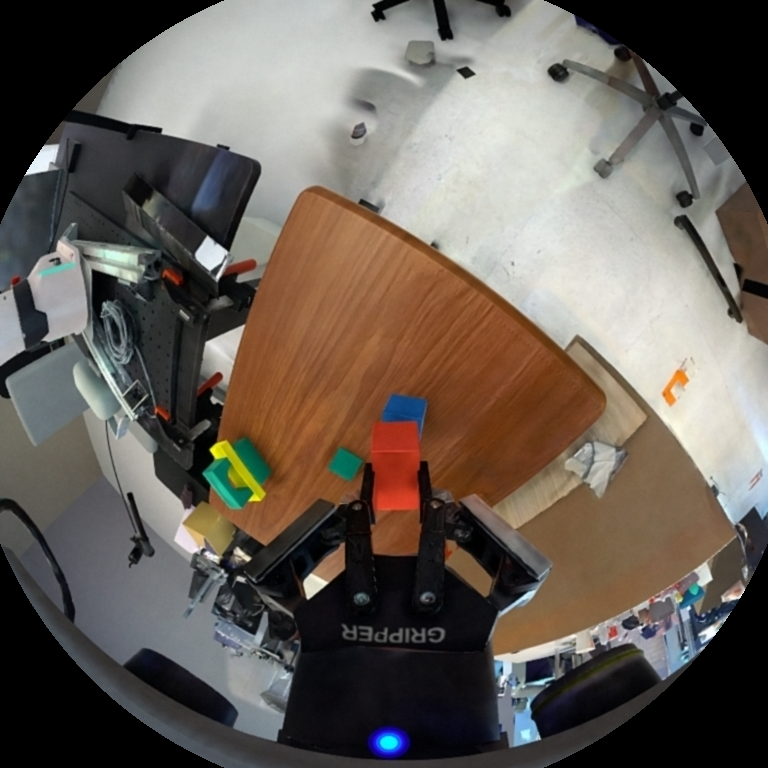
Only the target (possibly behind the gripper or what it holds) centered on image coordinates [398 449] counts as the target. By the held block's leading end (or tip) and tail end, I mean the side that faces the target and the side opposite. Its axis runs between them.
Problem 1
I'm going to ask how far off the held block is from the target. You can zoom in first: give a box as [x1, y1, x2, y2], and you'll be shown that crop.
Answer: [330, 390, 460, 520]
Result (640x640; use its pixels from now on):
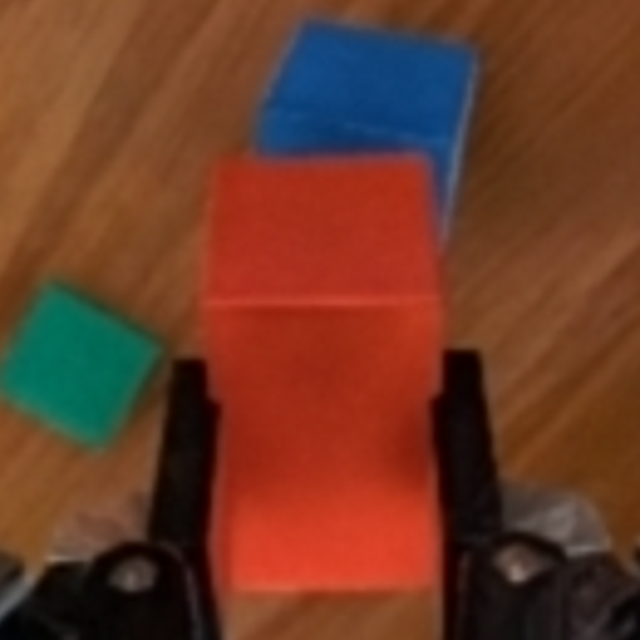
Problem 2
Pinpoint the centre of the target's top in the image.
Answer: (339, 291)
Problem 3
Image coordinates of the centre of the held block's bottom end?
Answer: (326, 313)
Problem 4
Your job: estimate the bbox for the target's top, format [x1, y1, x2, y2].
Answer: [240, 109, 456, 446]
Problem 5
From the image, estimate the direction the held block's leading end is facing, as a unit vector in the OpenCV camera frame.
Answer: [0.03, -0.50, 0.86]
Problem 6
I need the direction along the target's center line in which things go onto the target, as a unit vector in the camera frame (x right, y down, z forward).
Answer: [0.25, -0.43, 0.87]
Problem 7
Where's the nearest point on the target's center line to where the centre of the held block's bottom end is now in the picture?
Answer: (328, 322)
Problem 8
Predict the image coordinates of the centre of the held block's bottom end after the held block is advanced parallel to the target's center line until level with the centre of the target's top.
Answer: (337, 282)
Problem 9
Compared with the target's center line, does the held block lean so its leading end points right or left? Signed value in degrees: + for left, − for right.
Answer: 13
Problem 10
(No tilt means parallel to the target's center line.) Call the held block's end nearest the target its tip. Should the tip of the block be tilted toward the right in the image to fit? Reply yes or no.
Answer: yes
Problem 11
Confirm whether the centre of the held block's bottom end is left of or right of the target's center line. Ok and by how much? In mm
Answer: 1 mm left
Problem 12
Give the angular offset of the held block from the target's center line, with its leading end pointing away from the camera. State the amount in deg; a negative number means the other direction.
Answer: -1
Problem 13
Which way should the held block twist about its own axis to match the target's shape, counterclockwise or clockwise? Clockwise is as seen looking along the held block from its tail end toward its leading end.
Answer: clockwise
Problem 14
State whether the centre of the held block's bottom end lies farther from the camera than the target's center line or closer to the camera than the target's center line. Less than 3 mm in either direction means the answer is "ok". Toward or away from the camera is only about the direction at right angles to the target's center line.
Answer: ok
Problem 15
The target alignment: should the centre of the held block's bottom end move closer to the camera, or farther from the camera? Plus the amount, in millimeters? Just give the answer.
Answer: 2 mm farther
